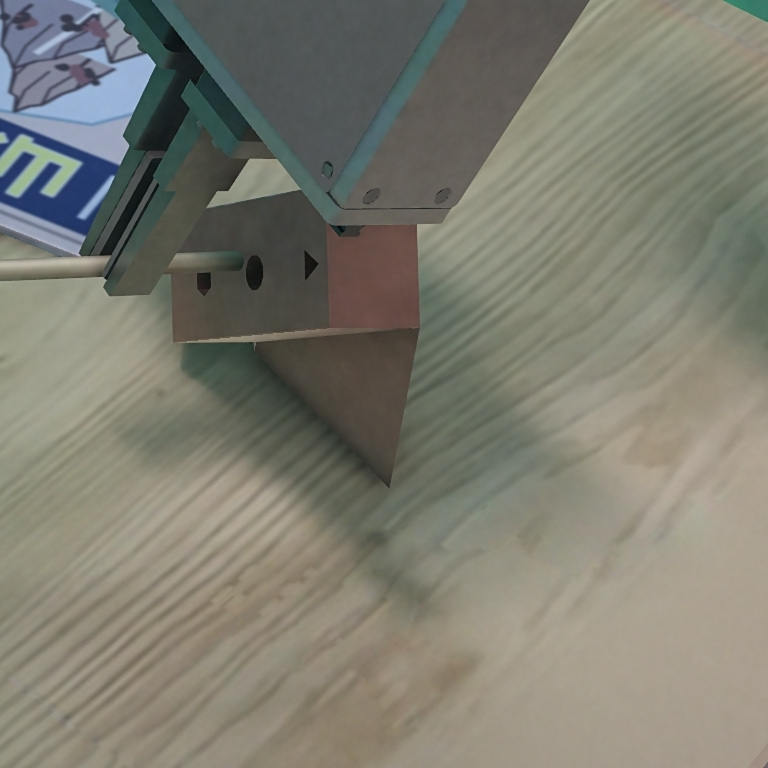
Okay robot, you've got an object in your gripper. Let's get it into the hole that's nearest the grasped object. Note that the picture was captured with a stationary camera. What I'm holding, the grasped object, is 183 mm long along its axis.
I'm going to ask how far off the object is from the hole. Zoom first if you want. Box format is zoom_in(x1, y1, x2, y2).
zoom_in(150, 220, 290, 360)
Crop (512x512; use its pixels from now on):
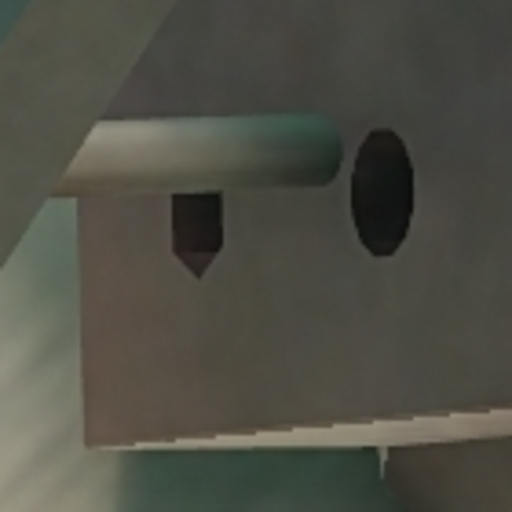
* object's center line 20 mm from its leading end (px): (145, 157)
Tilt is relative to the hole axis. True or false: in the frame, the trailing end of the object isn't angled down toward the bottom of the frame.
False
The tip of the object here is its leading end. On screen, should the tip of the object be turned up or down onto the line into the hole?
down
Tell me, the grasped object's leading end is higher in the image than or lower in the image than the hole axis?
higher
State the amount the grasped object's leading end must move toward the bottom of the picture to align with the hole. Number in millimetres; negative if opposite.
4
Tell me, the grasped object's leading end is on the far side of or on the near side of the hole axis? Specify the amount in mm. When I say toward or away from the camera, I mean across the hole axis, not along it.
far side, 4 mm
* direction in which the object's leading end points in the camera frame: [0.70, -0.07, 0.71]
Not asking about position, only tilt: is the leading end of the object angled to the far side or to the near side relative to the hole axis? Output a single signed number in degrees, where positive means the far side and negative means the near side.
13.0
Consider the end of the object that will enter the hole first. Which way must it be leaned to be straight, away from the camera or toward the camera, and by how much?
Toward the camera, 13.0°
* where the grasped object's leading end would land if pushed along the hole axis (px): (362, 150)
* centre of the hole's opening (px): (382, 192)
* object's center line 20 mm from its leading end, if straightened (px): (114, 147)
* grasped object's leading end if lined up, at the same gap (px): (344, 192)
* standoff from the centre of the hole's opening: 4 mm
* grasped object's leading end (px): (324, 150)
